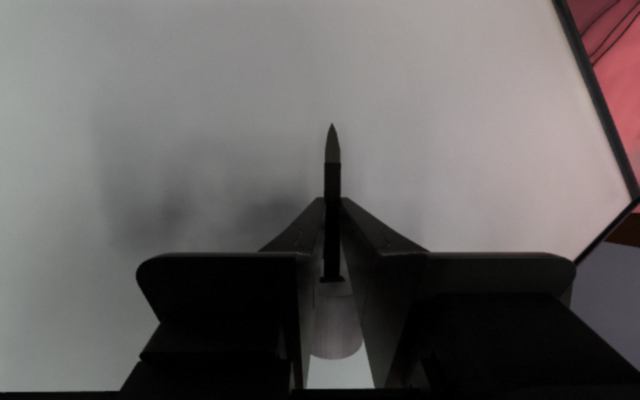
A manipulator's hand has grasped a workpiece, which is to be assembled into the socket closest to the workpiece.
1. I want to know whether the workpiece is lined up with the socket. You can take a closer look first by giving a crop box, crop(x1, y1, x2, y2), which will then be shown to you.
crop(270, 200, 370, 300)
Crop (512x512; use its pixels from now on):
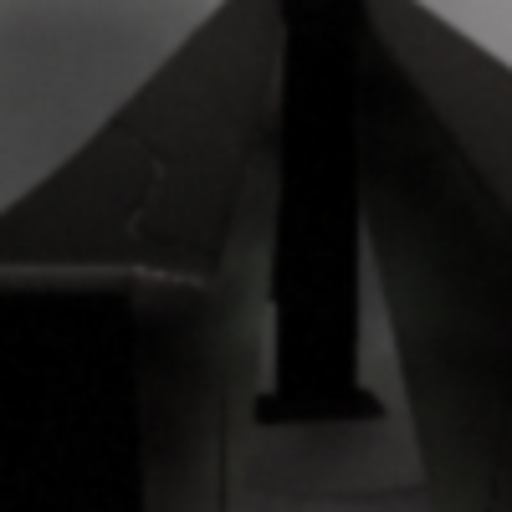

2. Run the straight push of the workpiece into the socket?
No. Twist the workpiece 5° counterclockwise, as seen from its rear end. Then guide it straight in.

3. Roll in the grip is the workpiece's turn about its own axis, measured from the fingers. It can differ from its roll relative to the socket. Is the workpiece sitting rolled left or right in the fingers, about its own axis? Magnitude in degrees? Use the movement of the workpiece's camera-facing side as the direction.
Unclear from this view: somewhere between 7° left and 23° right. A closer look or another angle would help.
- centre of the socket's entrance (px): [314, 405]
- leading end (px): [315, 398]
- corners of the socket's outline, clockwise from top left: [241, 394], [369, 387], [390, 416], [255, 425]
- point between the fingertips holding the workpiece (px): [304, 34]
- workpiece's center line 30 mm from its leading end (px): [318, 109]
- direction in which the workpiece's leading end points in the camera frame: [-0.01, 1.00, 0.07]

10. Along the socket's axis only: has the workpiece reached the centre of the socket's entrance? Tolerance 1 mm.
yes
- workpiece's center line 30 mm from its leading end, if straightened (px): [326, 109]
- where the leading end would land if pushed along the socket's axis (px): [315, 406]
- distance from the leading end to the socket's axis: 0.2 mm
